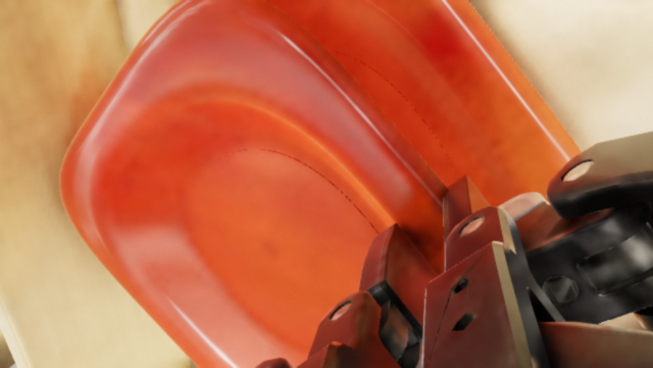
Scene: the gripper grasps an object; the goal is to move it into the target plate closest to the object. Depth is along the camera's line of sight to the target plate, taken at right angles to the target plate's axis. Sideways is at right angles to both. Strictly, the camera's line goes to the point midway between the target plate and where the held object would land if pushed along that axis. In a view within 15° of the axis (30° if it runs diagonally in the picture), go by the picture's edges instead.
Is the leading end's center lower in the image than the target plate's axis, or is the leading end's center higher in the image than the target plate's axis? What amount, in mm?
8.8 mm lower
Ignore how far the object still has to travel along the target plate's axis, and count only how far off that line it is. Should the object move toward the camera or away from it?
toward
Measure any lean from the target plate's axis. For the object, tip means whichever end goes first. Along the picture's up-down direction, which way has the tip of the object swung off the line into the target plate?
Upward
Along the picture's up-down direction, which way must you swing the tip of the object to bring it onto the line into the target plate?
Downward
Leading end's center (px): (290, 257)
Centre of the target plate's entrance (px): (323, 189)
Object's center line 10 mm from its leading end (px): (273, 276)
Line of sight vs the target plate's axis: 47°
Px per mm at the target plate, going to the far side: 2.0
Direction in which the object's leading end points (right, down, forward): [0.49, -0.54, 0.69]
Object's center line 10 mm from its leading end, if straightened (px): (272, 275)
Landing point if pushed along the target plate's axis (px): (328, 220)
